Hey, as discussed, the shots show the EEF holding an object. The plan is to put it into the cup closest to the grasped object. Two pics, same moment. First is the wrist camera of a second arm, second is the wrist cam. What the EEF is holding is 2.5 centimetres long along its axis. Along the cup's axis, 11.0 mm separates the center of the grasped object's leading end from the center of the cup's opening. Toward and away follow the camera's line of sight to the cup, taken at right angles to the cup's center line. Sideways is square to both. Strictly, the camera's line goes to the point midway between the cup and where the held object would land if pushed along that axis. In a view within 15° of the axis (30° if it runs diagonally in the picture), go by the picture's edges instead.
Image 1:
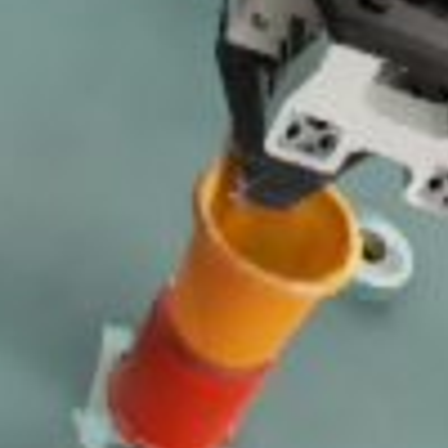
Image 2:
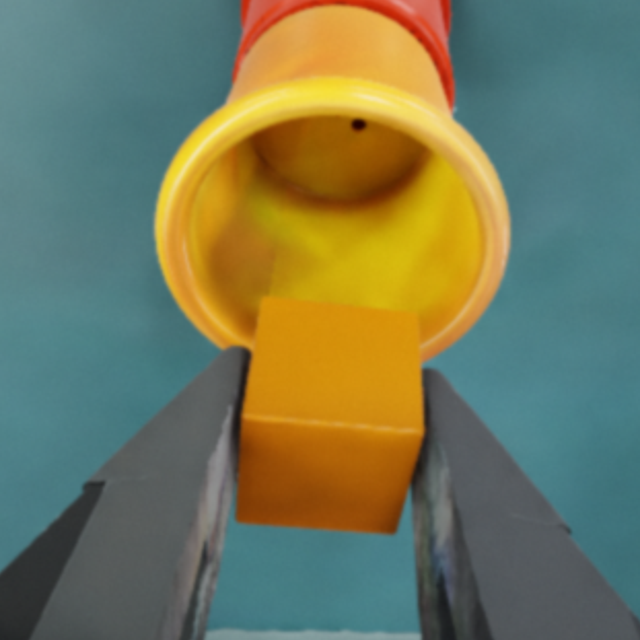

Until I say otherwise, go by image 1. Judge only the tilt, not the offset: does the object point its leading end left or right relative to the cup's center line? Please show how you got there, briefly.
Leading end at (255, 186)
10 mm back along its center line: (263, 165)
If it were straight, that would be at (265, 166)
The difference has a component of 2.7 px left
At about 3.28 px/mm, that's 2.7 / 3.28 = 0.8 mm
Its back end leans asin(0.8 / 10) = 5° that way, so its leading end points right
=> right
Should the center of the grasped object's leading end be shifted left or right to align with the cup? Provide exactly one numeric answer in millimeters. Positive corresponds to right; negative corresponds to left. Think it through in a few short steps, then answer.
Leading end at (255, 186), cup at (281, 216)
Gap along the axis ≈ 11.0 mm
Pushed straight in, it lands at (245, 207)
Its miss has a component of 36.1 px left
Scale that way ≈ 3.08 px/mm
Offset = 36.1 / 3.08 = 11.7 mm
=> +11.7
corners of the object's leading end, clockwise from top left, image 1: (221, 150), (294, 170), (290, 224), (214, 203)
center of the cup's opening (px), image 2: (334, 257)
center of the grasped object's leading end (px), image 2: (332, 357)
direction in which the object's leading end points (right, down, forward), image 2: [-0.02, -0.64, 0.77]
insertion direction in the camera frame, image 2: [-0.05, -0.57, 0.82]
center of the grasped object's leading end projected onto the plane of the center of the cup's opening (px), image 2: (334, 317)
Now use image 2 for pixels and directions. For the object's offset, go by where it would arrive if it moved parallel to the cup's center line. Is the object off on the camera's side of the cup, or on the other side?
the other side
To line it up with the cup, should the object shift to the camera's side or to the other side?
the camera's side
